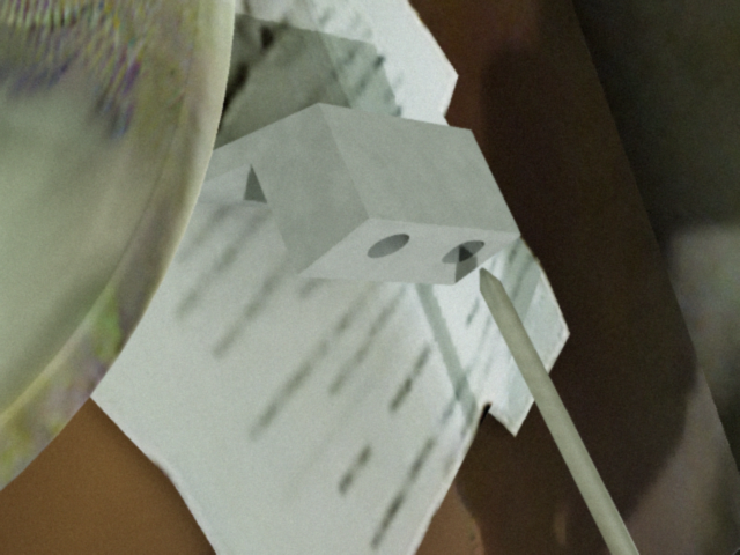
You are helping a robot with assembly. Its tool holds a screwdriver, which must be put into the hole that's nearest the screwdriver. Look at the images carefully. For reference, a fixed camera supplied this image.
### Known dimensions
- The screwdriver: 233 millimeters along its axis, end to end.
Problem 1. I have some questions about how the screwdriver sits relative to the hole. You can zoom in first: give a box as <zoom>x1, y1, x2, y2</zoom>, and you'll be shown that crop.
<zoom>380, 180, 550, 350</zoom>
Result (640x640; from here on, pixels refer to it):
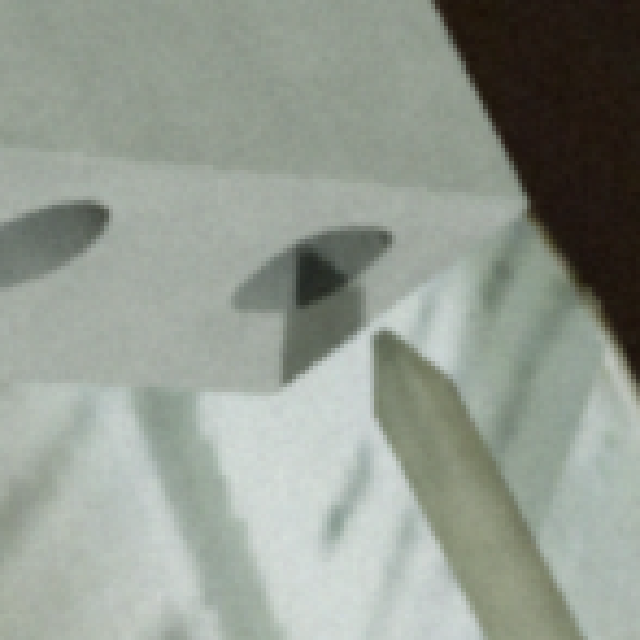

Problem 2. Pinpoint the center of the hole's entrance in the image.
[311, 270]

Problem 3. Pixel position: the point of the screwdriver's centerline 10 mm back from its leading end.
[445, 461]

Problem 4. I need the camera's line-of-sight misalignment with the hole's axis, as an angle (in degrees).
70 deg

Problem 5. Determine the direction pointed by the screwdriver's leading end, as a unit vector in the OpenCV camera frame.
[-0.40, -0.84, 0.37]

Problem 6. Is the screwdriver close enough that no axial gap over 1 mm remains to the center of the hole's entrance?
No

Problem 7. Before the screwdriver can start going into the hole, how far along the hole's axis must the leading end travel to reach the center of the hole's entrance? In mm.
7.2 mm

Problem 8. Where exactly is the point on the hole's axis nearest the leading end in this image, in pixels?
[354, 363]

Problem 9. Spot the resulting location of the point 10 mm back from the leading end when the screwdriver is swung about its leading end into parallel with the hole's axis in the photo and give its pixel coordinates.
[441, 463]

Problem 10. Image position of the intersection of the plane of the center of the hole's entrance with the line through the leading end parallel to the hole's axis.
[336, 237]

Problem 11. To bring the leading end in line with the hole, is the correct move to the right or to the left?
Left

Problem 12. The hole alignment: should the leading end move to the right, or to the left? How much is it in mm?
Left, 2.4 mm

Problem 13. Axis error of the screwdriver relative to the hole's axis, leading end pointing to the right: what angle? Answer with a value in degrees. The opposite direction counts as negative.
-2

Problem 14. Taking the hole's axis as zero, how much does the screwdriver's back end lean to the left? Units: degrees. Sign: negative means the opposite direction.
-2

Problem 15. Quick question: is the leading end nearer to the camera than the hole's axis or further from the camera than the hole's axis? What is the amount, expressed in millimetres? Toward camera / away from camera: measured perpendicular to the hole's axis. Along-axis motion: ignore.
Nearer, 3.6 mm

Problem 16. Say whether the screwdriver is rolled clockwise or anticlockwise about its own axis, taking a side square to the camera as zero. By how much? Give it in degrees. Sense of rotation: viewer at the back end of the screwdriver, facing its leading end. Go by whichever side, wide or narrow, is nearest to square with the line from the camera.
Anticlockwise, 32 deg
